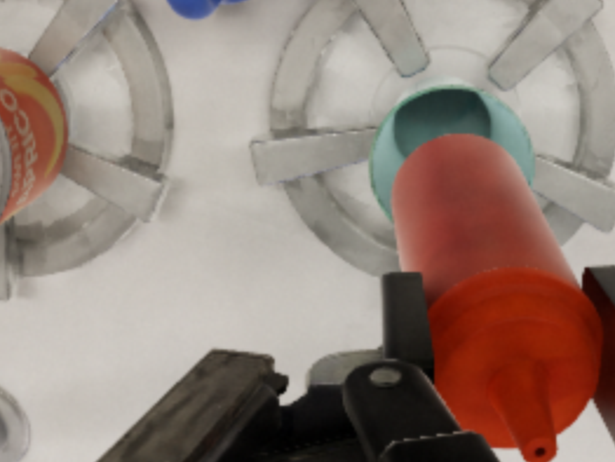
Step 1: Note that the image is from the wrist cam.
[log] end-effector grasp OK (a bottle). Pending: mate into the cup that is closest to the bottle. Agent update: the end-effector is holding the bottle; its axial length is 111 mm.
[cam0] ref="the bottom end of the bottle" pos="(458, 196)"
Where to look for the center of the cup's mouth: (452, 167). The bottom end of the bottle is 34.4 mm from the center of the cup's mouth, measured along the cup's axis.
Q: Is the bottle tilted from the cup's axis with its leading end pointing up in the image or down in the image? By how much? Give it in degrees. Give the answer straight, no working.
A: Up, 6°
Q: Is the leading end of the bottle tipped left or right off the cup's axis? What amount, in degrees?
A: Left, 3°
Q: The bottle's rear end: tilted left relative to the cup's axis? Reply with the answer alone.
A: No
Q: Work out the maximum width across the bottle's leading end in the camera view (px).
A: 135 px
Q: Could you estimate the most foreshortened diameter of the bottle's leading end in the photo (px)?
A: 125 px
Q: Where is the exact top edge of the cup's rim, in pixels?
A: (454, 87)
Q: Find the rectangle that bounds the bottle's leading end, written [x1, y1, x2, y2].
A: [391, 132, 524, 258]
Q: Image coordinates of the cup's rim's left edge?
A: (371, 165)
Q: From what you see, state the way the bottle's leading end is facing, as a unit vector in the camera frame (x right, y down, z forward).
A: [0.01, -0.36, 0.93]
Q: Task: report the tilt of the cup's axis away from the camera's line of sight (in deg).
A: 13°
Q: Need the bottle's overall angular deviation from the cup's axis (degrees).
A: 6°
